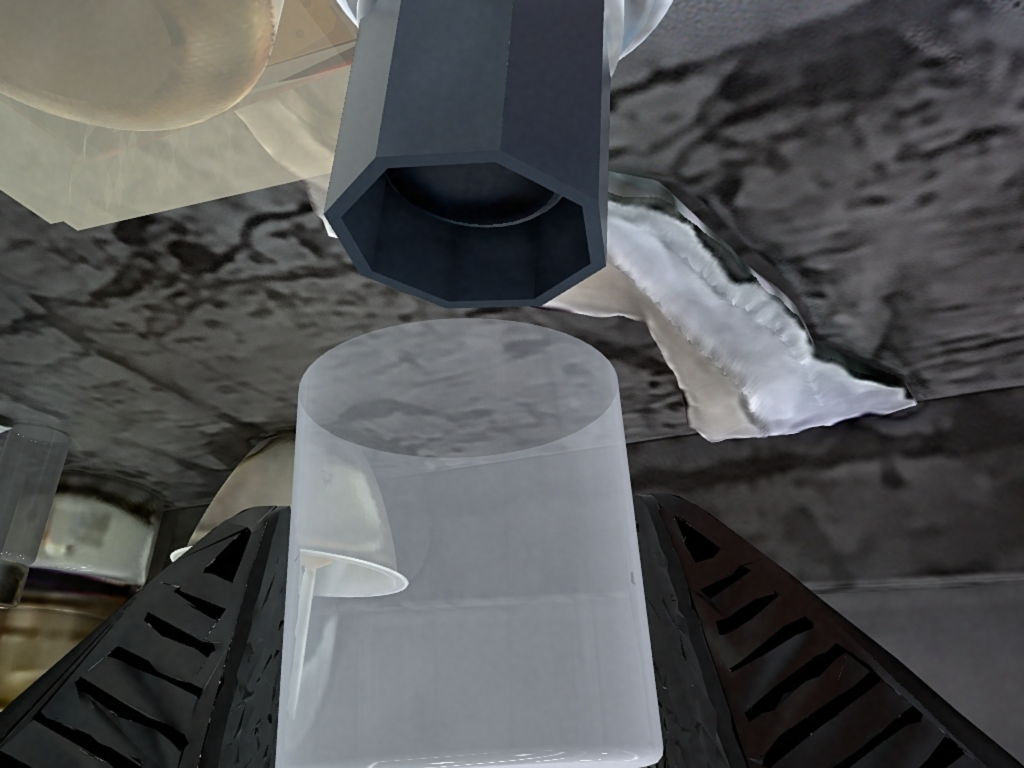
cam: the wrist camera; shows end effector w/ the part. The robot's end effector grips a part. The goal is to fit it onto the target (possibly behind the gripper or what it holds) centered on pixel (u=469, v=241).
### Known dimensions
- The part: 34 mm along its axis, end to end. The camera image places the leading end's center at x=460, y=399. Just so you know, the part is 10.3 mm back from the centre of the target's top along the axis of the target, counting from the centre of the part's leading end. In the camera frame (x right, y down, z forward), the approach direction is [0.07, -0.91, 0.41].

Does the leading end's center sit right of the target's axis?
Yes
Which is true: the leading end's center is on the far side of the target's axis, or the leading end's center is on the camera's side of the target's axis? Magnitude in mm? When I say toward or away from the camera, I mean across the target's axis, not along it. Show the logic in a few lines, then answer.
Leading end at x=460, y=399, target at x=469, y=241
Gap along the axis ≈ 10.3 mm
Pushed straight on, it lands at x=469, y=309
Its miss has a component of 67.5 px away from the camera
Scale that way ≈ 5.33 px/mm
Offset = 67.5 / 5.33 = 12.7 mm
=> 12.7 mm to the far side
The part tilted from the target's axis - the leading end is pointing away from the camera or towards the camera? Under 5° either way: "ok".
ok
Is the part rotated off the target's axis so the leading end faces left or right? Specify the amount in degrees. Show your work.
Leading end at x=460, y=399
30 mm back along its center line: x=470, y=721
If it were straight, that would be at x=428, y=722
The difference has a component of 41.4 px right
At about 11.84 px/mm, that's 41.4 / 11.84 = 3.5 mm
Its back end leans asin(3.5 / 30) = 7° that way, so its leading end points left
=> 7° left
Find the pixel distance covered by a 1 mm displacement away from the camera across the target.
6.2
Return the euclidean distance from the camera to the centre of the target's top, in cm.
7.9 cm
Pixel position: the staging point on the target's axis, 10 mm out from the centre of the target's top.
x=459, y=338
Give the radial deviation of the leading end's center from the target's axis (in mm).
12.7
